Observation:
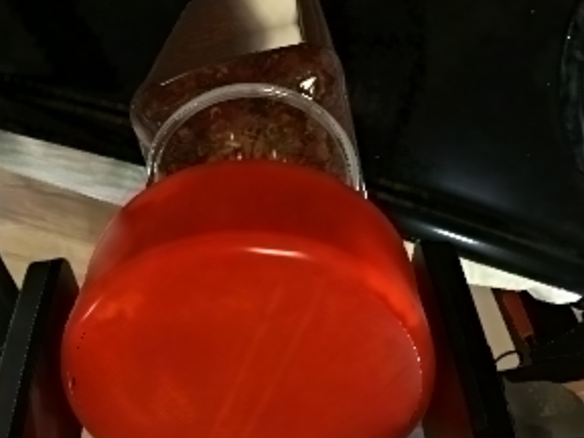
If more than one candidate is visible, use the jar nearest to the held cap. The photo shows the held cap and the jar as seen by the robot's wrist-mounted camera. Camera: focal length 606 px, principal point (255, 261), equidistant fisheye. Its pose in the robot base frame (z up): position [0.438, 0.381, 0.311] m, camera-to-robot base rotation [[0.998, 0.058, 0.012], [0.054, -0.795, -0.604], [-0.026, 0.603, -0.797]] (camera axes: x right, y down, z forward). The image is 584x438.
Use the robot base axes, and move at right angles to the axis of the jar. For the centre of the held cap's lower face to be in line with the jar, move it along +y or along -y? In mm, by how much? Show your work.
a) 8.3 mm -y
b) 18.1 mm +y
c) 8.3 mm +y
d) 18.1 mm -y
Move right ≈ -1.0 mm, along [1.00, 0.00, 0.00]
Move to the far side ≈ 8.3 mm, along [0.00, -1.00, 0.00]
y: -1.0 × 0.0 + 8.3 × -1.0 = -8.3 mm
Answer: a
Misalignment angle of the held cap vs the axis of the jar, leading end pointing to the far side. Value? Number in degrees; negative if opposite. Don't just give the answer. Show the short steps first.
Leading end at (249, 307)
20 mm back along its center line: (245, 394)
If it were straight, that would be at (244, 397)
The difference has a component of 3.6 px to the near side
At about 4.38 px/mm, that's 3.6 / 4.38 = 0.8 mm
Its rear end leans asin(0.8 / 20) = 2° that way, so its leading end points to the far side
Answer: 2
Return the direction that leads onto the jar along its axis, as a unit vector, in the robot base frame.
[0.00, 0.00, -1.00]
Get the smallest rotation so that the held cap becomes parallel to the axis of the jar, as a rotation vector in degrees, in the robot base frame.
[2, 0, 0]
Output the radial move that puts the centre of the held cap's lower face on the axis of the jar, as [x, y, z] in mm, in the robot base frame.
[-1.0, -8.3, 0.0]
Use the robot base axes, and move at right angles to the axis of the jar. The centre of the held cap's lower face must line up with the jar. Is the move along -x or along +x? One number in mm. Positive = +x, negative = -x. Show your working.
Move right ≈ -1.0 mm, along [1.00, 0.00, 0.00]
Move to the far side ≈ 8.3 mm, along [0.00, -1.00, 0.00]
x: -1.0 × 1.0 + 8.3 × 0.0 = -1.0 mm
Answer: -1.0
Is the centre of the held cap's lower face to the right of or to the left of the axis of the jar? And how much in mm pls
1.0 mm right
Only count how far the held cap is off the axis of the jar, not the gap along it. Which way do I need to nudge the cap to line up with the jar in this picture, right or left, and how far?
Left, 1.0 mm
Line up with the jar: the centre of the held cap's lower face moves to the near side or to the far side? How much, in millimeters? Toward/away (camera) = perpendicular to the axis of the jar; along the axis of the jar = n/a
8.3 mm to the far side
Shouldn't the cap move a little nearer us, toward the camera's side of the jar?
No
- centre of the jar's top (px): (248, 232)
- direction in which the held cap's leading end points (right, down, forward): [0.02, -0.57, 0.82]
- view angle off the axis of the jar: 34°
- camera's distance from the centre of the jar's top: 13.6 cm
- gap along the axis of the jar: 34.8 mm
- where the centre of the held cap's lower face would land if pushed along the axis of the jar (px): (254, 200)
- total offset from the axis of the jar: 8.3 mm
